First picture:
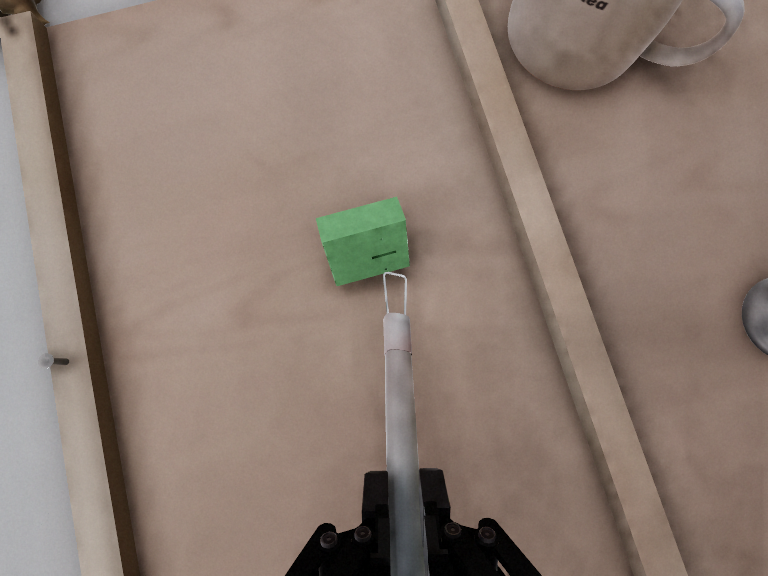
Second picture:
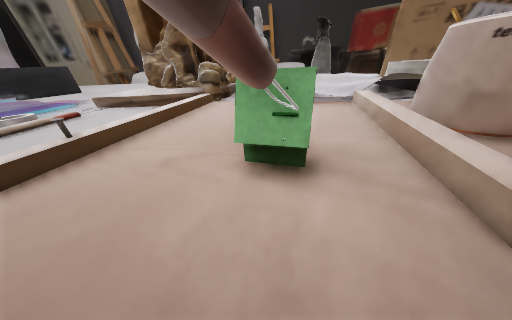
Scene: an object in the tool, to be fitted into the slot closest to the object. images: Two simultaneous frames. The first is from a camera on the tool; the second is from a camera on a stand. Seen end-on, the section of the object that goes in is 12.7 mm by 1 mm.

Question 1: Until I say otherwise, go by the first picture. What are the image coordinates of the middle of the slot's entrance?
x=383, y=254
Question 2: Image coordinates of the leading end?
x=394, y=273
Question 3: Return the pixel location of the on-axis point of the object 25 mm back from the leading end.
x=396, y=313
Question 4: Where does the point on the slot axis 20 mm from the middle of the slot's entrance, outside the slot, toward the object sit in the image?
x=394, y=285
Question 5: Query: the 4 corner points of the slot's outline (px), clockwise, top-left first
x=370, y=257, x=396, y=250, x=396, y=252, x=371, y=259
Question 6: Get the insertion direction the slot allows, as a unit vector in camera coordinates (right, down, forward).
[-0.26, -0.80, 0.54]
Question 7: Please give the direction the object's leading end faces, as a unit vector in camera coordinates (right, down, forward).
[-0.02, -0.77, 0.64]
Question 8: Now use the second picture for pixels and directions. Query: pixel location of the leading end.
x=287, y=105
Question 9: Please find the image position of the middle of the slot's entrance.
x=285, y=114
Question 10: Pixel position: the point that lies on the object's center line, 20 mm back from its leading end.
x=269, y=85
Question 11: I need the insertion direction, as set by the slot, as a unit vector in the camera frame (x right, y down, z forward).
[0.27, -0.14, 0.95]
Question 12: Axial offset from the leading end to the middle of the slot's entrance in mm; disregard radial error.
14.4 mm
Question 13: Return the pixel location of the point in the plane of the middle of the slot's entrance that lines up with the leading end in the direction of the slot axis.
x=289, y=110
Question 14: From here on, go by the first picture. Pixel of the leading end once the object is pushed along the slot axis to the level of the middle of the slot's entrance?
x=387, y=251
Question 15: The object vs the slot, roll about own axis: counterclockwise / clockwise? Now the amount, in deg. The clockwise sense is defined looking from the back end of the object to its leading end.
Clockwise, 24°
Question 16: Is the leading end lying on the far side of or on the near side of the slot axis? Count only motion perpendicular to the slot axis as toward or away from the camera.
Near side
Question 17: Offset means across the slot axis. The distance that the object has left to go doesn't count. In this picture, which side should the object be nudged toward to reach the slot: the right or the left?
It should be nudged toward the left.
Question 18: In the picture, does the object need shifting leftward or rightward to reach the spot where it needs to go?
It needs shifting leftward.
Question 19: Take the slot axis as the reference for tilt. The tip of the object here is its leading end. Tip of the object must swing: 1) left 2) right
1
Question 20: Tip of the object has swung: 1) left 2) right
2
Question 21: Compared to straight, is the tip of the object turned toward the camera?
No
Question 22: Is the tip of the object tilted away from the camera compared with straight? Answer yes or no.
yes
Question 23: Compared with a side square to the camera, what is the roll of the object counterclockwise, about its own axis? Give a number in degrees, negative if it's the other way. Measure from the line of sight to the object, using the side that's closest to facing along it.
-20
